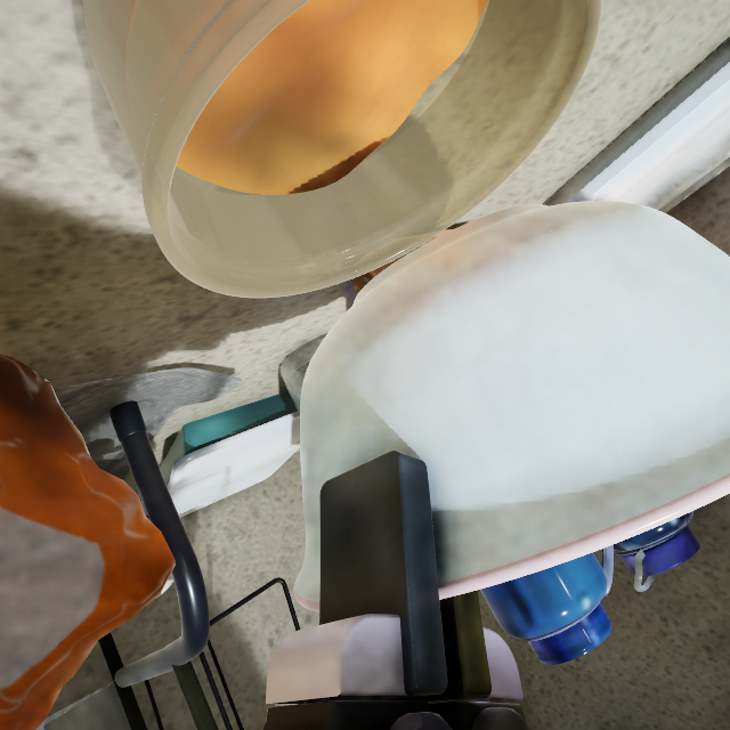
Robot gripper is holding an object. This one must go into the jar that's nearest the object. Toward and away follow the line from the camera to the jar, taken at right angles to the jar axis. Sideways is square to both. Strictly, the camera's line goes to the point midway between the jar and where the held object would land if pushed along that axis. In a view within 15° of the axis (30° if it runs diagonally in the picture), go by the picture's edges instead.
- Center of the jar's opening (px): (387, 165)
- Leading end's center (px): (448, 261)
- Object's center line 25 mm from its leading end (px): (486, 341)
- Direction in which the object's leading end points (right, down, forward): [-0.41, -0.91, 0.11]
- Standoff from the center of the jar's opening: 11.3 mm
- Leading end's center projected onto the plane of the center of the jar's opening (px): (429, 229)

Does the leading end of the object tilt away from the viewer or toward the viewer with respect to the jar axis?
Toward

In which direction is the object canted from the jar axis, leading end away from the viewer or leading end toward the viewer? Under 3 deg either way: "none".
Toward

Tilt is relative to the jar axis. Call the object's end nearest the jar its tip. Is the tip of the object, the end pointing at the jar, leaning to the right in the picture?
Yes

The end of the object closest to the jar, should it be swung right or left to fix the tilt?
It should be swung left.

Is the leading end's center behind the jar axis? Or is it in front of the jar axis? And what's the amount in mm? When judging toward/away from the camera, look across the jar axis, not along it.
43.1 mm behind

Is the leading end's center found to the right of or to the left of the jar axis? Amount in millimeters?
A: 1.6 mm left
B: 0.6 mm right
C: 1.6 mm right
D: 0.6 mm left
B

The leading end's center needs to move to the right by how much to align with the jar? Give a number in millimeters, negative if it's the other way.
-0.6
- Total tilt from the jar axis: 9 deg
